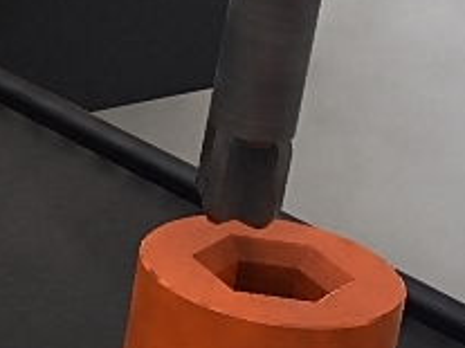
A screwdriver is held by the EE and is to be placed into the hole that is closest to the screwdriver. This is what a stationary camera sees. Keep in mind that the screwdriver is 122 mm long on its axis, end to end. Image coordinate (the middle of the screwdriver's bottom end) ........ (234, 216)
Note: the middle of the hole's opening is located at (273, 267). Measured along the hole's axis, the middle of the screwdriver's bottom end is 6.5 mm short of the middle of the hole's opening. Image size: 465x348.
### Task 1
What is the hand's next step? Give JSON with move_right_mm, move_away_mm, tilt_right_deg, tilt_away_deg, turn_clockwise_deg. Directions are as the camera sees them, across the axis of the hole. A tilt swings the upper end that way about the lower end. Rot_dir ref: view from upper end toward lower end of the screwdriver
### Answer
{"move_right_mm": 4.8, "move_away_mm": 4.2, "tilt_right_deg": -1, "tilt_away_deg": -1, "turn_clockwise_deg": 0}
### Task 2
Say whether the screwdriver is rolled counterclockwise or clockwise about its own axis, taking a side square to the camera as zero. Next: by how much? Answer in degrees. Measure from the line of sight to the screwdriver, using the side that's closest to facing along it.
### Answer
11° counterclockwise
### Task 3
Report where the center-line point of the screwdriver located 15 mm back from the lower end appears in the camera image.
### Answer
(260, 80)
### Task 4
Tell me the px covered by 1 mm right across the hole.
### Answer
9.7
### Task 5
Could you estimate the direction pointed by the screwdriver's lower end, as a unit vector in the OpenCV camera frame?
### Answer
[-0.15, 0.93, 0.33]
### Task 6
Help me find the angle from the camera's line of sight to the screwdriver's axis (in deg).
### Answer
69
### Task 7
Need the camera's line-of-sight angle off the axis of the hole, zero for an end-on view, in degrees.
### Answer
67
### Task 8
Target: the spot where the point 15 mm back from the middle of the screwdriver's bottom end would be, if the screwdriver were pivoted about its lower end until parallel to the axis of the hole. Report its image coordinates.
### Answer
(257, 80)
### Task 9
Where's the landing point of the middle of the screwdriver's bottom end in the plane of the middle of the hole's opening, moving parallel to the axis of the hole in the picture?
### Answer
(224, 274)
